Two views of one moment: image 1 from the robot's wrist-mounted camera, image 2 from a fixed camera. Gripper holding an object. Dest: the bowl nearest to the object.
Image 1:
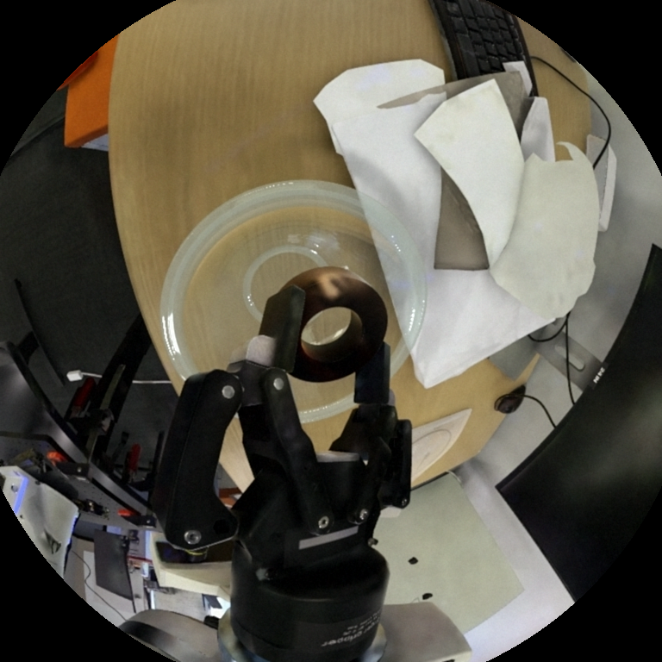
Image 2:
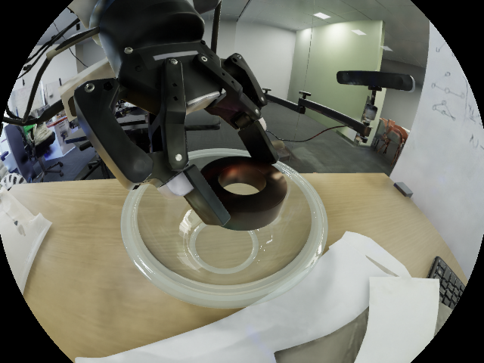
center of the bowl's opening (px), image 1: (306, 335)
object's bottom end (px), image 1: (323, 319)
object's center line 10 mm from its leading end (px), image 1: (328, 328)
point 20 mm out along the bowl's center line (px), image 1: (313, 354)
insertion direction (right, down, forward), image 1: [-0.29, -0.52, 0.81]
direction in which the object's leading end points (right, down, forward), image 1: [-0.31, -0.52, 0.80]
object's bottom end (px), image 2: (240, 197)
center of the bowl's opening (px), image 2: (224, 193)
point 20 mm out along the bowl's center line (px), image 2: (225, 173)
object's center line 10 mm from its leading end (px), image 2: (241, 187)
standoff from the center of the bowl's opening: 4 mm
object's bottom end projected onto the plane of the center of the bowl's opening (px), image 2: (240, 201)
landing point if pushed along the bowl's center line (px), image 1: (321, 316)

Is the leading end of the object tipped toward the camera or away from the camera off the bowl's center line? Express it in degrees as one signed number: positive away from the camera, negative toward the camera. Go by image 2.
1.4

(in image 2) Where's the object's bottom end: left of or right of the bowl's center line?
right

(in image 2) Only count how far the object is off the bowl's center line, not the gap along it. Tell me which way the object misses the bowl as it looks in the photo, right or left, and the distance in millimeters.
Right, 13 millimeters

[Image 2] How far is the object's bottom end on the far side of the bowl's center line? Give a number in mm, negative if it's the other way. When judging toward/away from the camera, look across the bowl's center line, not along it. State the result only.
-8

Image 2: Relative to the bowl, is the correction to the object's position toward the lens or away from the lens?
Away from the lens
